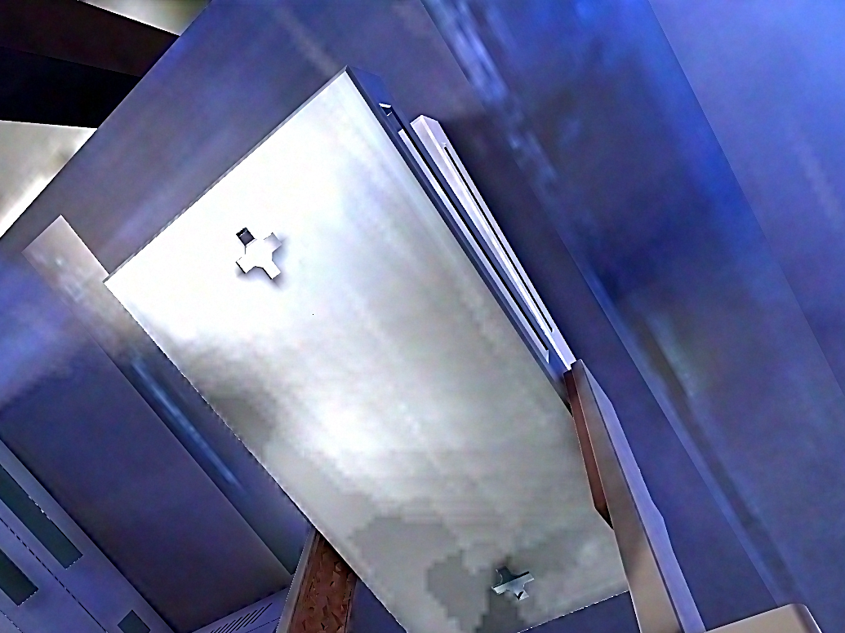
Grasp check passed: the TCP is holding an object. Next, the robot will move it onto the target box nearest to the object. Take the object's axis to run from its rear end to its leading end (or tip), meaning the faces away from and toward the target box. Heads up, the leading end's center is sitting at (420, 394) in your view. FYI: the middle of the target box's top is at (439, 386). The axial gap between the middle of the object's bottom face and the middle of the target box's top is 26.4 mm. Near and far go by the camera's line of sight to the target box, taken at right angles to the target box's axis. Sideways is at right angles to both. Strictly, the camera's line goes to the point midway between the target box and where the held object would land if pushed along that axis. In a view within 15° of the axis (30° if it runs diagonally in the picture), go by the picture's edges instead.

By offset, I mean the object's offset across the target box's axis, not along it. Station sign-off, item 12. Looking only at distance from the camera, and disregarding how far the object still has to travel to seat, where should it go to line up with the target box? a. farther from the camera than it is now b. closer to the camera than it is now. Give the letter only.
a
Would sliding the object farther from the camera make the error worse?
No
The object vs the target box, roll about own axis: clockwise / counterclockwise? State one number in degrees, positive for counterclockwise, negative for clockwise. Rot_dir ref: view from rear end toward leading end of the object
2
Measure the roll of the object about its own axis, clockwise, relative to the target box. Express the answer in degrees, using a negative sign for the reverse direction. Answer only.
-2
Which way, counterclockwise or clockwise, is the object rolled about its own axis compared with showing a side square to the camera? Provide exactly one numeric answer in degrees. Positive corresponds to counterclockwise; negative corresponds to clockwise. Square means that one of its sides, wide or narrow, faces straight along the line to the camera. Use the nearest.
-29
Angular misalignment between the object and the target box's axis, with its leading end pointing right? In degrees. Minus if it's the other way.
-2
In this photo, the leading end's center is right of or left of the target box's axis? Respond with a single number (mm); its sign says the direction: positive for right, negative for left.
-4.7
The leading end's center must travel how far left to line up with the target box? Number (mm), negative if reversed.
-4.7
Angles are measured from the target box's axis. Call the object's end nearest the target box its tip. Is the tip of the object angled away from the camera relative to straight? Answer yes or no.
no
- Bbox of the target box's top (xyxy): [219, 112, 650, 586]
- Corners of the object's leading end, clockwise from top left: (161, 262), (379, 76), (662, 517), (447, 608)
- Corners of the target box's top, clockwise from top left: (219, 262), (421, 112), (650, 505), (453, 586)
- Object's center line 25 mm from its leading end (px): (402, 428)
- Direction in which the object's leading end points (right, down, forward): [0.14, -0.40, 0.90]
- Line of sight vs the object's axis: 27 deg
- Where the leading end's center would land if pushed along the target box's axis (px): (435, 368)
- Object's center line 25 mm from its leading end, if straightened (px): (401, 425)
